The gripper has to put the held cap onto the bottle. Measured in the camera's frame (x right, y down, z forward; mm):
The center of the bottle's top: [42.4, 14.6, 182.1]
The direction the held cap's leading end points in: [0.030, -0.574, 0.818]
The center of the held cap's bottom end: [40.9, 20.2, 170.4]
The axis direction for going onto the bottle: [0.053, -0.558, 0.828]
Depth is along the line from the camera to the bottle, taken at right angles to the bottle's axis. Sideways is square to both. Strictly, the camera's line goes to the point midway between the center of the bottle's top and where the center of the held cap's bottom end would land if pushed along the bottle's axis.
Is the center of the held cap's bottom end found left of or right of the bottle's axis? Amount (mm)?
0 mm
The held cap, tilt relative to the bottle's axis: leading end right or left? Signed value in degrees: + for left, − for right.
+1
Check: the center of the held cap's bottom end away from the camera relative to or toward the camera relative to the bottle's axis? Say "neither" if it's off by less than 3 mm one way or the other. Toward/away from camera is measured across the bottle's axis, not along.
neither
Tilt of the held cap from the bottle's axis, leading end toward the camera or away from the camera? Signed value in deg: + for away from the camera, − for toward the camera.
-1
